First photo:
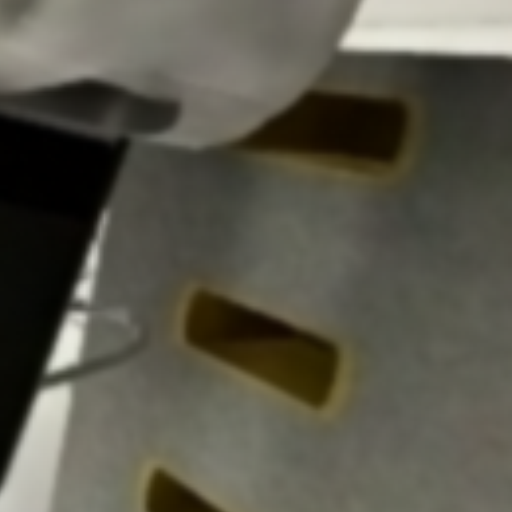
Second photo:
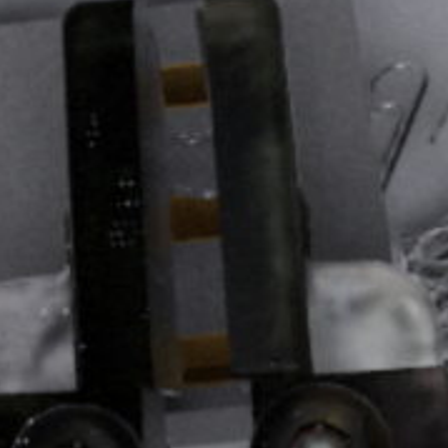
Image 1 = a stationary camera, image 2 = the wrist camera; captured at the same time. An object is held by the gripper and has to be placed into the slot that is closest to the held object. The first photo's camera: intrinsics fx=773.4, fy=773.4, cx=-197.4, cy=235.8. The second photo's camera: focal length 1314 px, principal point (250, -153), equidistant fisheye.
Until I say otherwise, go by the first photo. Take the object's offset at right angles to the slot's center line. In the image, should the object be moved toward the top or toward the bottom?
Bottom
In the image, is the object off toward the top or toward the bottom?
Top
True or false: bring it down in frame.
True
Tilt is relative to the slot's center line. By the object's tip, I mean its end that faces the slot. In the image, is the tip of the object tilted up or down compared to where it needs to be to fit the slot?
up
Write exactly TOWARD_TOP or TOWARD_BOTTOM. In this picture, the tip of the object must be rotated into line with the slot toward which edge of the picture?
TOWARD_BOTTOM
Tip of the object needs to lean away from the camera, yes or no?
Yes
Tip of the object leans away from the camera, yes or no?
No
